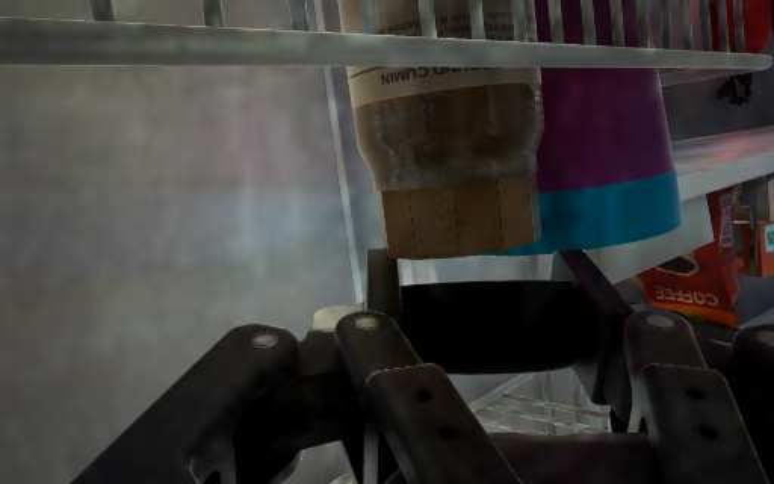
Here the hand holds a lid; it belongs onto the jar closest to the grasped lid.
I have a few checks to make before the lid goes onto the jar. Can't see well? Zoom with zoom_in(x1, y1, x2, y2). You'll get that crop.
zoom_in(300, 90, 670, 460)
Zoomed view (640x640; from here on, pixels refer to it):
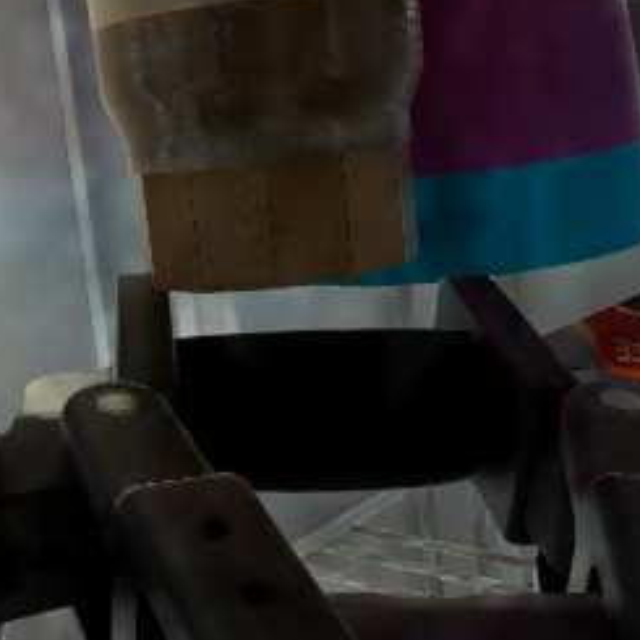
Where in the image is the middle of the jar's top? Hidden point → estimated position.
(282, 268)
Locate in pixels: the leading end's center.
(311, 337)
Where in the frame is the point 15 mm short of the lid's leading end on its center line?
(315, 445)
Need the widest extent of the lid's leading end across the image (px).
314 px
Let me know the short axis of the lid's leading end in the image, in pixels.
14 px
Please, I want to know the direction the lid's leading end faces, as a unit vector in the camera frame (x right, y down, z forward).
[-0.03, -0.99, 0.11]
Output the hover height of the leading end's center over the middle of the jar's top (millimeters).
10 mm
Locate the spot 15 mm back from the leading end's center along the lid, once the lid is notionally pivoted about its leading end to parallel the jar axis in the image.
(322, 440)
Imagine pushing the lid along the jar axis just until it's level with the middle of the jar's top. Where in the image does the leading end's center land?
(303, 266)
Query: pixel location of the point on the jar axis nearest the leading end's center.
(290, 338)
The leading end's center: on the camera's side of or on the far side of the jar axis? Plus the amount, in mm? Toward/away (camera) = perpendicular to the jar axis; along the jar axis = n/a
Hard to tell from this view: somewhere between 4 mm to the camera's side and 7 mm to the far side. A closer look or another angle would help.
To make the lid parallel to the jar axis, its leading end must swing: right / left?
left
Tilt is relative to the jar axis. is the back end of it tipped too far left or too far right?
left
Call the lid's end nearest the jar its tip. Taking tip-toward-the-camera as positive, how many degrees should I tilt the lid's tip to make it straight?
15 degrees
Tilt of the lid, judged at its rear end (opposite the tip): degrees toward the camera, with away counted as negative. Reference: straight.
15°
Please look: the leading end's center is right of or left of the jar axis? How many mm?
right, 3 mm
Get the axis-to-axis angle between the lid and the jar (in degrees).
15°
